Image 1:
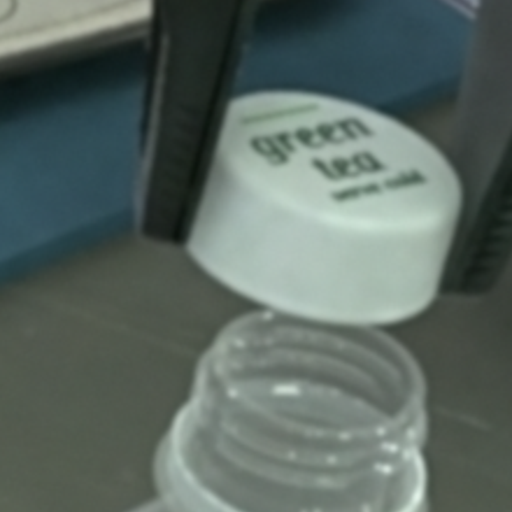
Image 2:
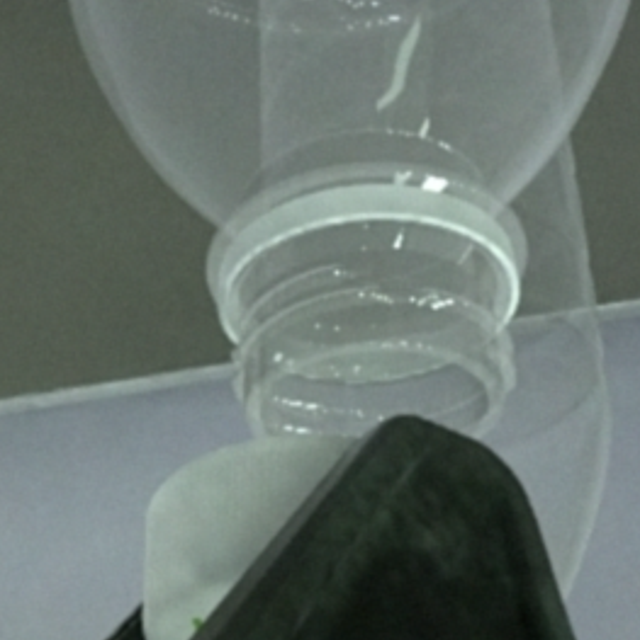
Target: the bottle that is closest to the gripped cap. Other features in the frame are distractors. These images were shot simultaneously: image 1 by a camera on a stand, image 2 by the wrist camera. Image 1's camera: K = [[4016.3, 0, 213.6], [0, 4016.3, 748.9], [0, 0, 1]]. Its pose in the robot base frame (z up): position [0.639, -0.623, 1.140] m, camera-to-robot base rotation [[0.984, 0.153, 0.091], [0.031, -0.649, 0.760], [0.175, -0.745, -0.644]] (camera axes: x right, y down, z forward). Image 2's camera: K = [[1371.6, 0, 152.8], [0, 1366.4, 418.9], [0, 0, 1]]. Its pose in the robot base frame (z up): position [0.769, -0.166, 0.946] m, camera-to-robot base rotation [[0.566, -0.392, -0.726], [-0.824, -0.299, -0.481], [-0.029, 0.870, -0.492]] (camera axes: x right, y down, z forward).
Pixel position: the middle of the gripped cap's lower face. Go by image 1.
[306, 251]

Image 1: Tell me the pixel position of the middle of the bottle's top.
[319, 369]

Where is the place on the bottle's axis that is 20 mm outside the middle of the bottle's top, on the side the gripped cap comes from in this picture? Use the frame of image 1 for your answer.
[353, 224]

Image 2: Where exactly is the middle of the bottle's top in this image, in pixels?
[373, 412]

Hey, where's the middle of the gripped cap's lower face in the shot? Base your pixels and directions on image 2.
[310, 527]

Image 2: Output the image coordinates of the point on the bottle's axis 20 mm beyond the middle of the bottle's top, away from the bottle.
[384, 606]

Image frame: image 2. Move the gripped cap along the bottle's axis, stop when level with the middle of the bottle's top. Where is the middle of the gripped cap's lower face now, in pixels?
[307, 412]

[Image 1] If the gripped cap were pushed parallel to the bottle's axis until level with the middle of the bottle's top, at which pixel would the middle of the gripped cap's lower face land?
[286, 339]

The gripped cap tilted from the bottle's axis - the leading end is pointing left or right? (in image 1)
Left

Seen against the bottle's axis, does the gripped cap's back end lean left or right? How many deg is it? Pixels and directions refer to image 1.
Right, 4°

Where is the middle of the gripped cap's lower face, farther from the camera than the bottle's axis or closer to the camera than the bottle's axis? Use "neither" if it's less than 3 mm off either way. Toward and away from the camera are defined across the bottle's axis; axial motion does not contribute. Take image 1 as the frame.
Farther

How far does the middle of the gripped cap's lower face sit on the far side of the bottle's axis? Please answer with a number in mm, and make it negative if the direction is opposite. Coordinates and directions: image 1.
4

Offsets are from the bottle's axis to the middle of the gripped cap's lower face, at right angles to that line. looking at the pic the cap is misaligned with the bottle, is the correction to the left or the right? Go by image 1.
to the right

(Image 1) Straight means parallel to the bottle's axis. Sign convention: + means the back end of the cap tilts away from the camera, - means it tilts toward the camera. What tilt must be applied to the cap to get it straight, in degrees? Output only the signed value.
-5
